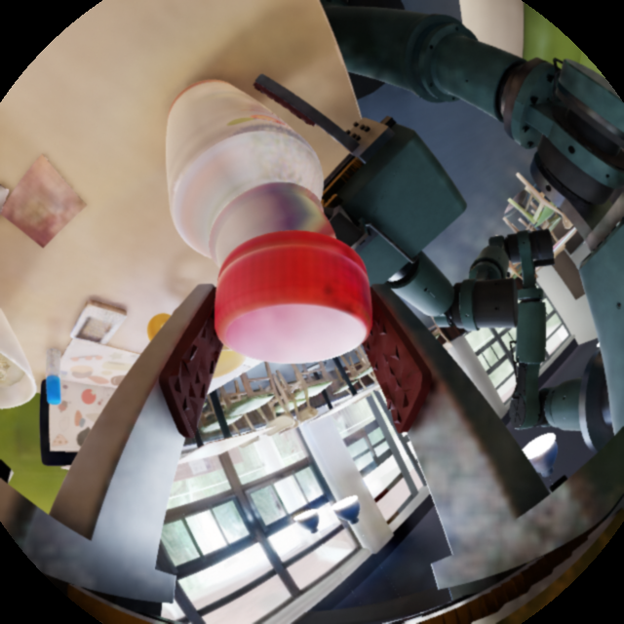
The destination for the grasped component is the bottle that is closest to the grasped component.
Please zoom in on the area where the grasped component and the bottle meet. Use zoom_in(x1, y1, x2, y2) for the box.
zoom_in(190, 200, 440, 450)
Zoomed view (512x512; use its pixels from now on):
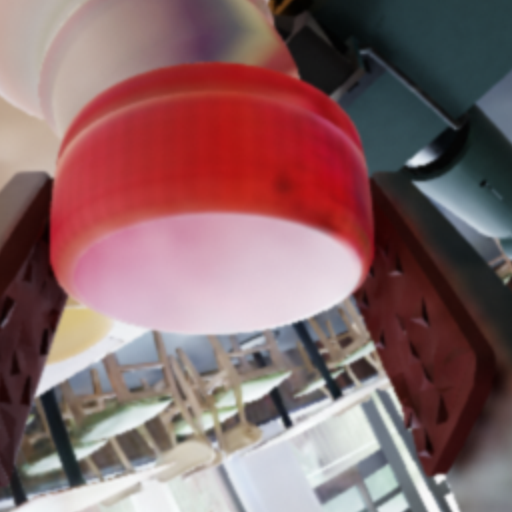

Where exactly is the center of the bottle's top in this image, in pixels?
(191, 128)

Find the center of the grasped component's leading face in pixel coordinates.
(210, 171)

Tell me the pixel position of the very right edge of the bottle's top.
(300, 73)

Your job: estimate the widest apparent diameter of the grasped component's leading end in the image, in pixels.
300

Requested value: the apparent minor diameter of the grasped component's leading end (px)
183

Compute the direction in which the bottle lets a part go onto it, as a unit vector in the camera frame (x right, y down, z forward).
[-0.42, -0.80, 0.42]

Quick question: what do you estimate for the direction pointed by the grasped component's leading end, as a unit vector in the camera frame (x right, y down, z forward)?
[-0.05, -0.87, 0.50]

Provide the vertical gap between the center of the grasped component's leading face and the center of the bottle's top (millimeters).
8.4

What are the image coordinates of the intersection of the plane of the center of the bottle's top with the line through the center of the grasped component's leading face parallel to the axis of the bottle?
(188, 128)

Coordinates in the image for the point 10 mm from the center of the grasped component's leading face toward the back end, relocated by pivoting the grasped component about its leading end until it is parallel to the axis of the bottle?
(241, 230)

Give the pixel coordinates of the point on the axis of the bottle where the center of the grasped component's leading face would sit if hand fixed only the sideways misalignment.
(213, 171)

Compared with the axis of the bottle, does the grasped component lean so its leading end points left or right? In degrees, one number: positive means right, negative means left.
+21

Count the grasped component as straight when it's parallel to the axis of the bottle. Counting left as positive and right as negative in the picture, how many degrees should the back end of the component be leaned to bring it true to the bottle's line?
-21°

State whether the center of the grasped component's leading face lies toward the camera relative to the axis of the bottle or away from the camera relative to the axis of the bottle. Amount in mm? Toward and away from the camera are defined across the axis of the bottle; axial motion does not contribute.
0.2 mm toward

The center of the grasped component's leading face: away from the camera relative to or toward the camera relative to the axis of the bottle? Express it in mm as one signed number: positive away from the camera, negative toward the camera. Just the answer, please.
-0.2

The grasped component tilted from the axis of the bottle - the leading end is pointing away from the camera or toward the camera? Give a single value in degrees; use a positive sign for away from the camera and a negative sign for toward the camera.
+7

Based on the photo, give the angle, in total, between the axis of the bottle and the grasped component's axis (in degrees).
22
